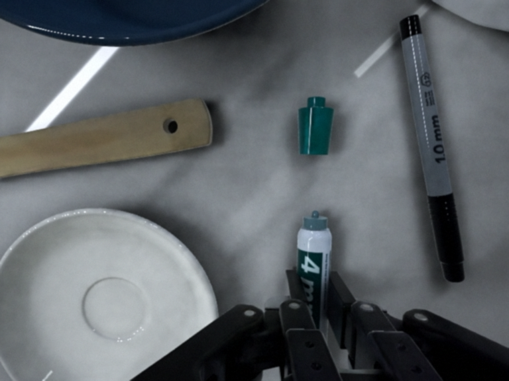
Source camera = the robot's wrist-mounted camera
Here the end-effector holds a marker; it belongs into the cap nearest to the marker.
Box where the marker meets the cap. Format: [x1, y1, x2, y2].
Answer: [220, 100, 410, 290]
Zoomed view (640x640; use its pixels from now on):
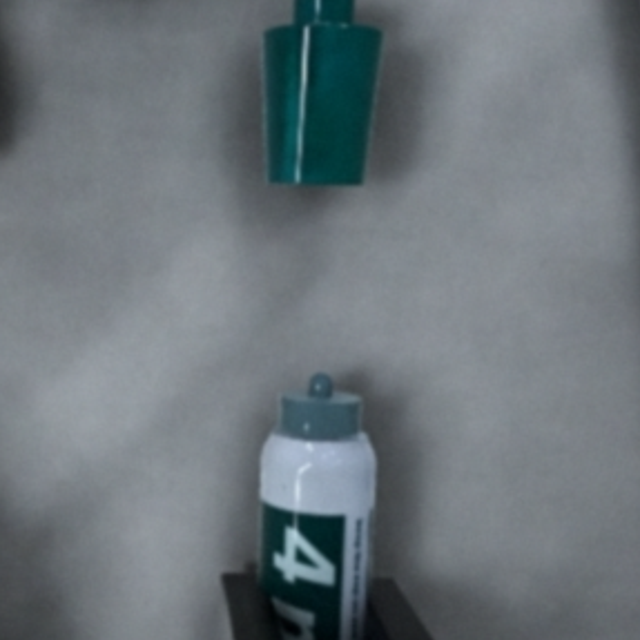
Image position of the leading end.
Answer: (321, 372)
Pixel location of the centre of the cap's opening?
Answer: (314, 184)
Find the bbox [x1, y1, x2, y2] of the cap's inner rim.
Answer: [271, 183, 359, 185]
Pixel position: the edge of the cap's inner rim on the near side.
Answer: (314, 184)
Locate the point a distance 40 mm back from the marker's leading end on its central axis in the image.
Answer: (311, 623)
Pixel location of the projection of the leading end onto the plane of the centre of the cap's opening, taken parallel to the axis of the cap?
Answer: (331, 185)
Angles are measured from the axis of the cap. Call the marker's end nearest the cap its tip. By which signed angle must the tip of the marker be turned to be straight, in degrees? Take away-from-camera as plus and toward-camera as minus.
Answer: -3°
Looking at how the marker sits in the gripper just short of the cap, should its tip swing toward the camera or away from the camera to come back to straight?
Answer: Its tip should swing 3° toward the camera.
